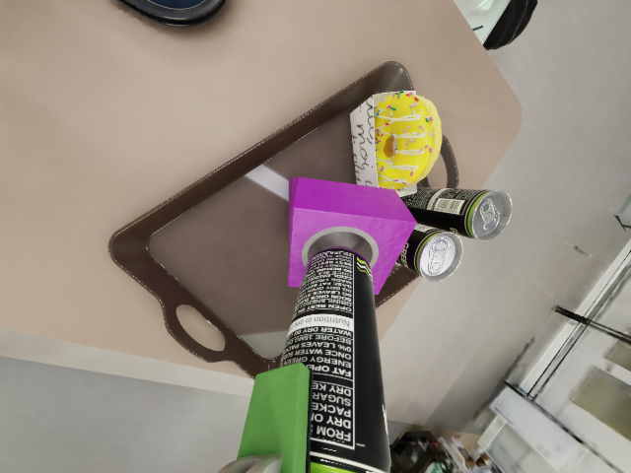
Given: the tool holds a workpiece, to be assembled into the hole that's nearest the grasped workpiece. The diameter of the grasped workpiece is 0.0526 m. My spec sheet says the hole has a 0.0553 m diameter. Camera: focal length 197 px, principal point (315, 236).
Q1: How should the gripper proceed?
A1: Tilt the workpiece's tail end 7° right and 3° away from the camera, pivoting on its leading end. Move the workpiece 2 mm right and 3 mm toward the camera. Then guide it straight in.
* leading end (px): (338, 264)
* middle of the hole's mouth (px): (339, 257)
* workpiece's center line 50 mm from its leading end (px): (334, 320)
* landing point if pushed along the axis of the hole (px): (337, 260)
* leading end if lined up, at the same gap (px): (340, 262)
